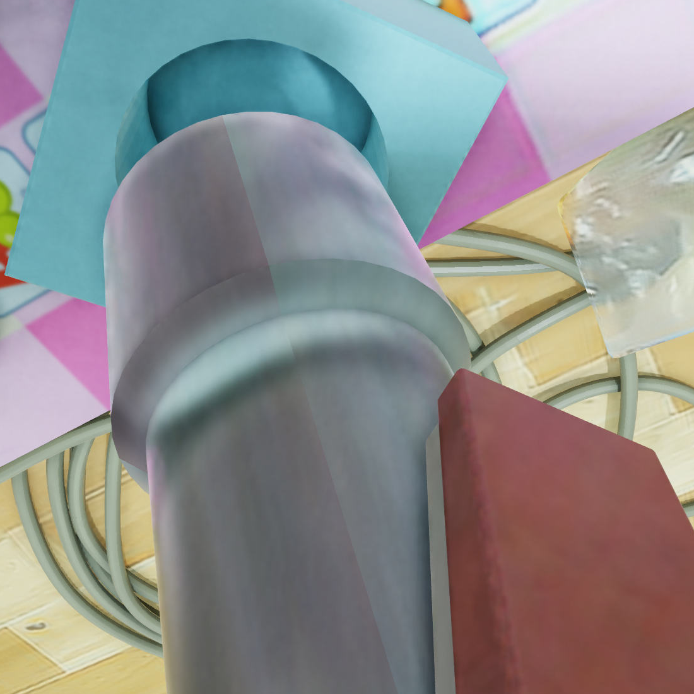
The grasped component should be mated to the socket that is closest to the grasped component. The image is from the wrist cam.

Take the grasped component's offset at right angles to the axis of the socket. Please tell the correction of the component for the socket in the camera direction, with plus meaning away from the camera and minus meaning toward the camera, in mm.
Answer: -2 mm

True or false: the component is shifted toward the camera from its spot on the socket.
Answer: False

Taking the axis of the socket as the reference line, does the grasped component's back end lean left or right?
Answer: Right

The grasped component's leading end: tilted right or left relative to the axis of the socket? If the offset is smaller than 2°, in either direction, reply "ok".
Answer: Left

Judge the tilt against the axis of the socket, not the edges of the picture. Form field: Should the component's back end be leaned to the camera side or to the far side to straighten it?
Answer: The back end should be leaned 4° to the camera side.

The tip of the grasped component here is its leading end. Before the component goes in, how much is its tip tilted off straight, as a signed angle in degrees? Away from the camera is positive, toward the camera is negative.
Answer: -4°

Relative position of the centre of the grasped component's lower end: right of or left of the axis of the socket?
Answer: Right

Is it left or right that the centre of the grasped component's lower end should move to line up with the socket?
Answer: Left
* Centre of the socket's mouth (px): (253, 177)
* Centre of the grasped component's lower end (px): (252, 245)
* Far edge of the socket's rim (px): (242, 292)
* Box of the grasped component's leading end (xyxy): [103, 112, 388, 353]
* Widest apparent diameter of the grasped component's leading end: 288 px
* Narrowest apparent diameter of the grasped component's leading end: 238 px
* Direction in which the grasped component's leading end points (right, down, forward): [-0.26, -0.61, 0.74]
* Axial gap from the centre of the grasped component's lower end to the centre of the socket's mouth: 21 mm
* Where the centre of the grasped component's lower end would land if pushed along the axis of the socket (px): (257, 190)
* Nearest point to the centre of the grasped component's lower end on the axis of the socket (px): (248, 231)
